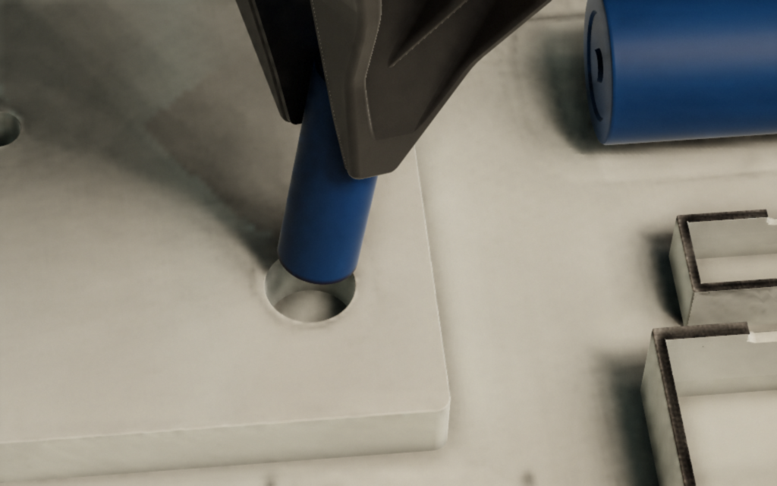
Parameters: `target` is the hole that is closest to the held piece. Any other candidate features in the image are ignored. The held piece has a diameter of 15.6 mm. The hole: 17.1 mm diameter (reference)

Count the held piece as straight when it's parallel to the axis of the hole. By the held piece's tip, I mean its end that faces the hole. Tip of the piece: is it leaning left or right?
Left.
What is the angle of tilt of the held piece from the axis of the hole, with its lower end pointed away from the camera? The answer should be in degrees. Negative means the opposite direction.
-8
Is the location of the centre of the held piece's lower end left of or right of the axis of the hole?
right
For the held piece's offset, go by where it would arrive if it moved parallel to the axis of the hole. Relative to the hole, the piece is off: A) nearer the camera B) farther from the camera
B
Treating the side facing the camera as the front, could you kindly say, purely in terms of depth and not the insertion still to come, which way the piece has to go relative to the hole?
Toward the front
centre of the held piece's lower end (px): (317, 256)
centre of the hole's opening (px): (310, 284)
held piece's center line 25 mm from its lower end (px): (337, 162)
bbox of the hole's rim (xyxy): [265, 249, 354, 321]
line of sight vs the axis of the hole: 36 degrees
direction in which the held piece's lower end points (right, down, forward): [-0.17, 0.70, 0.70]
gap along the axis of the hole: 5.2 mm
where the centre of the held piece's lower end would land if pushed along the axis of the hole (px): (317, 272)
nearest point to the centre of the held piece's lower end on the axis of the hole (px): (310, 268)
